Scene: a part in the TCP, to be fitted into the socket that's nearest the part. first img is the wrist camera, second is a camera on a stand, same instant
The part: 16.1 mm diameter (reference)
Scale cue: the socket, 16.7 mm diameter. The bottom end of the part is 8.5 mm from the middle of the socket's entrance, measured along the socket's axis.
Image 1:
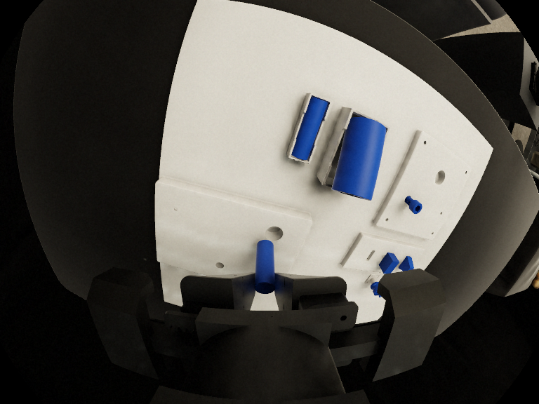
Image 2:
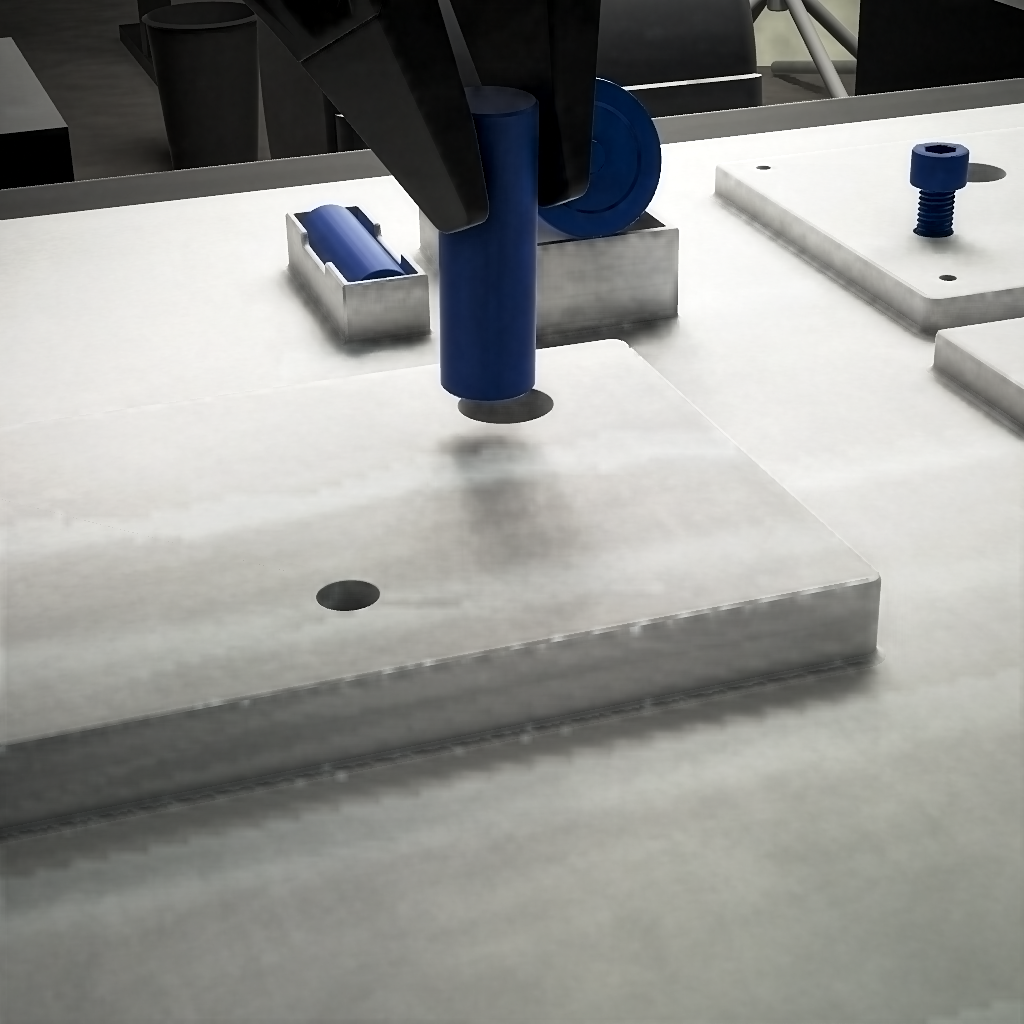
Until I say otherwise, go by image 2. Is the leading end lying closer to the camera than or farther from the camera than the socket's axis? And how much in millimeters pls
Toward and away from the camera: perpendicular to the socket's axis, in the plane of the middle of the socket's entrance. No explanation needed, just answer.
closer, 11.0 mm

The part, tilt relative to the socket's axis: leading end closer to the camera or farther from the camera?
farther

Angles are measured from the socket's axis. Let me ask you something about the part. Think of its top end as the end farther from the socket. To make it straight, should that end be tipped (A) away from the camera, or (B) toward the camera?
A

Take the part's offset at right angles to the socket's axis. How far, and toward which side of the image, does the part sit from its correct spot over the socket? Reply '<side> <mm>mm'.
left 3.0mm

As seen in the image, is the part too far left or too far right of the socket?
Too far left

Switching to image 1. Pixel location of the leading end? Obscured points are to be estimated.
(265, 245)

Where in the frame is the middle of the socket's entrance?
(274, 233)

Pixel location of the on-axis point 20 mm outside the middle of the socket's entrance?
(274, 247)

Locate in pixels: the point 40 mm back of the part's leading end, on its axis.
(265, 279)

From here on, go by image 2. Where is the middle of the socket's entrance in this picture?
(505, 403)

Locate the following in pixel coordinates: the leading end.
(487, 383)

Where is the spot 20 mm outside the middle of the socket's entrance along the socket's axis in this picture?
(502, 296)

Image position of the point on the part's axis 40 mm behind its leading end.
(487, 155)

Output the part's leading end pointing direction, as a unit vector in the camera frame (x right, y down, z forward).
[-0.01, 0.88, 0.48]

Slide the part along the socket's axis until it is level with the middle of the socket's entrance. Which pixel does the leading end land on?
(489, 429)

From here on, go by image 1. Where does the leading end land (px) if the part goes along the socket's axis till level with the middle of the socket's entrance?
(265, 240)

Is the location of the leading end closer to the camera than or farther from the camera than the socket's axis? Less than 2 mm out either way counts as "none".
farther

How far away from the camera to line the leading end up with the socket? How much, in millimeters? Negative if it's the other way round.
-7.2
